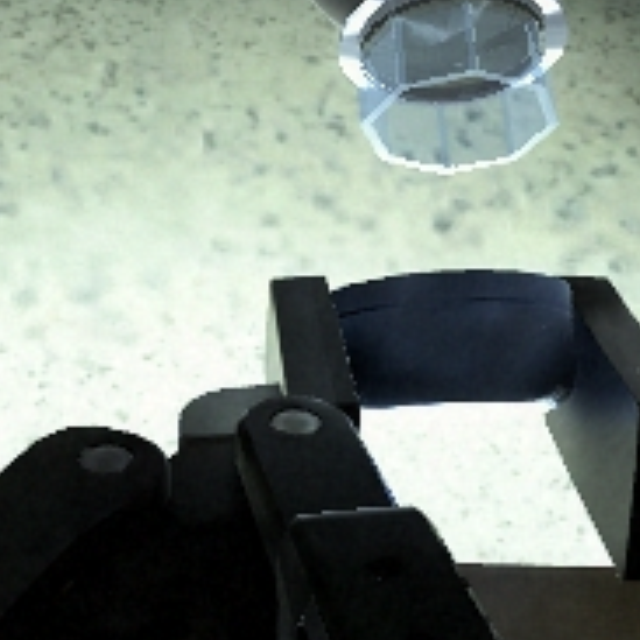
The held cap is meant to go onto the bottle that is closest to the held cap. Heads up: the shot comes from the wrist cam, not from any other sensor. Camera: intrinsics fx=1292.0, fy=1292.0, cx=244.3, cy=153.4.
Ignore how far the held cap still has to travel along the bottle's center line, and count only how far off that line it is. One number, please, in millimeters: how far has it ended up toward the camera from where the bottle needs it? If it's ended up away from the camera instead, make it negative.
-2 mm
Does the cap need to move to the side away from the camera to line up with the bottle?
No
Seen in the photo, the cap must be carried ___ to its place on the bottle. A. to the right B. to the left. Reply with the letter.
A
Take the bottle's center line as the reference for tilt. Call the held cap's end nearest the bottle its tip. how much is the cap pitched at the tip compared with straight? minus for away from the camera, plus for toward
+13°
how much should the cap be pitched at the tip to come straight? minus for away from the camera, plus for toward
-13°
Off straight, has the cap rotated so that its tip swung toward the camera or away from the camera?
Toward the camera
